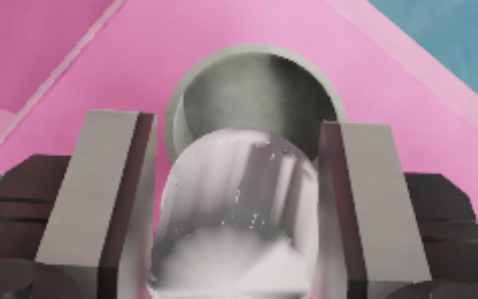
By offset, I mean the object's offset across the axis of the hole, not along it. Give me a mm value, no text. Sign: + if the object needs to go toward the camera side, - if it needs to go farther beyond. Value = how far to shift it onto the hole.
1.6
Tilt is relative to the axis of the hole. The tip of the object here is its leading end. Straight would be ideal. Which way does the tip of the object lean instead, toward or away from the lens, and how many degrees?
Toward the lens, 4°
